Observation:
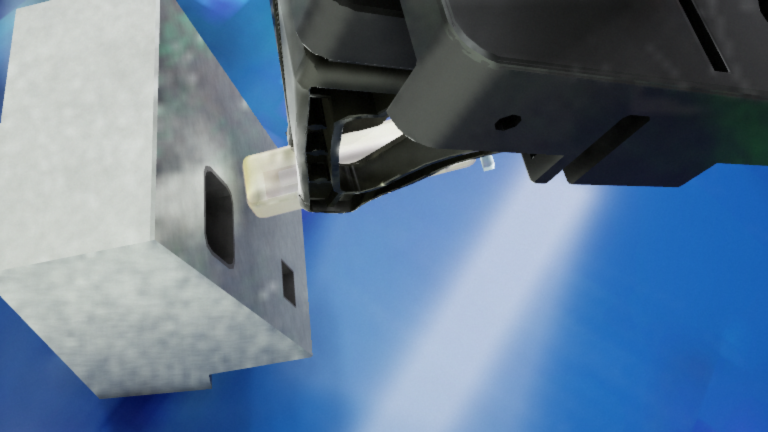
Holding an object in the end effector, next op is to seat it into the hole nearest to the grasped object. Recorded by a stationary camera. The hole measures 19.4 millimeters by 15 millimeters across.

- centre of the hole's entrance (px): (219, 217)
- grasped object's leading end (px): (248, 189)
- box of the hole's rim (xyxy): [205, 164, 234, 269]
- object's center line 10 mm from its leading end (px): (287, 179)
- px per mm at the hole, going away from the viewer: 1.6
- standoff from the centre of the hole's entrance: 3.1 mm
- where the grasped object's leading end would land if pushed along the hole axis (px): (236, 191)
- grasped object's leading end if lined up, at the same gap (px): (233, 215)
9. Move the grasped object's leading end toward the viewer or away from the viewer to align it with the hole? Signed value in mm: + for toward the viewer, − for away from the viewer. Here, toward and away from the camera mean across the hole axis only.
14.5
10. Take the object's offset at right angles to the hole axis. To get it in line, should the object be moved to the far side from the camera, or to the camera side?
To the camera side, 14.5 mm.
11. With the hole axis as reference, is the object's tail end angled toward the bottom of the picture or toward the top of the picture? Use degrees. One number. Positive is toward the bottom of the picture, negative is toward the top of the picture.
-2.8
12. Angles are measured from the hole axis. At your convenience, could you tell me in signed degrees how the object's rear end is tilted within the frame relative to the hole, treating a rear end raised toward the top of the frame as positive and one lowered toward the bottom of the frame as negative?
+2.8°
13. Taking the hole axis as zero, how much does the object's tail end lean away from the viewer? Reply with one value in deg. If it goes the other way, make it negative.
5.1
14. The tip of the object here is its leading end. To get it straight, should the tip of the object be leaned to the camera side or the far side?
Lean it 5.1° to the far side.
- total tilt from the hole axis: 5.8 degrees
